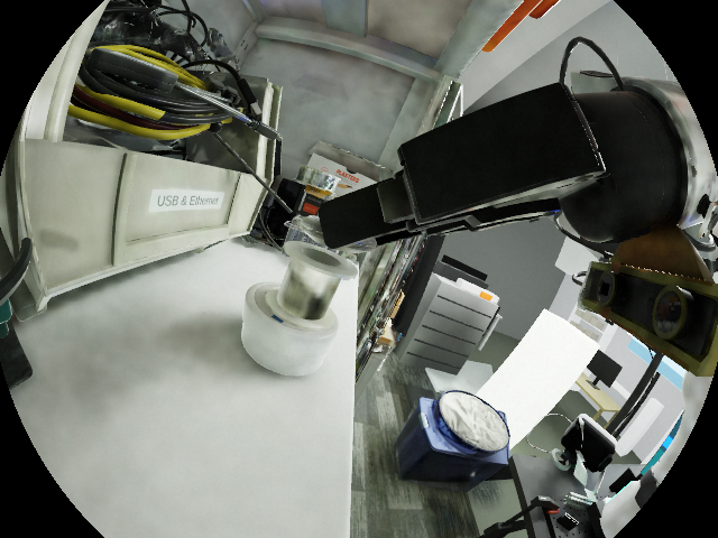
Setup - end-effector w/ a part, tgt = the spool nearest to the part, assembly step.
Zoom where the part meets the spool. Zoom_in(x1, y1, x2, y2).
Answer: zoom_in(270, 170, 420, 320)
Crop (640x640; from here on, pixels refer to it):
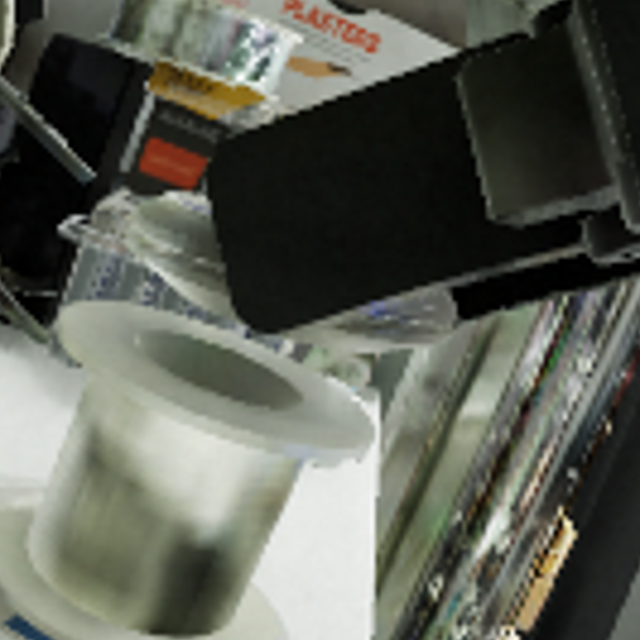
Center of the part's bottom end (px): (278,316)
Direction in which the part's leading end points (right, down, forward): [-0.31, 0.92, 0.23]
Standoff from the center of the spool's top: 8 mm
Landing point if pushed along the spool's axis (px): (256,371)
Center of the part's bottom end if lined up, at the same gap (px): (239,309)
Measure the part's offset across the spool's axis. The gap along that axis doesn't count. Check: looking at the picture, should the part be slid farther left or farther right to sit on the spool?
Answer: Farther left
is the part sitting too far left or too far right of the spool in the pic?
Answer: too far right
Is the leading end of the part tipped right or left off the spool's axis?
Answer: Right
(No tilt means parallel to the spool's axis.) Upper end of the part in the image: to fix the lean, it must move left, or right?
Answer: right
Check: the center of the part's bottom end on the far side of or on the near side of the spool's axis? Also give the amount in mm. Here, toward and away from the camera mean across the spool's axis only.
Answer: Can't tell exactly from this view: somewhere between 3 mm to the far side and 14 mm to the far side. A closer look or another angle would help.
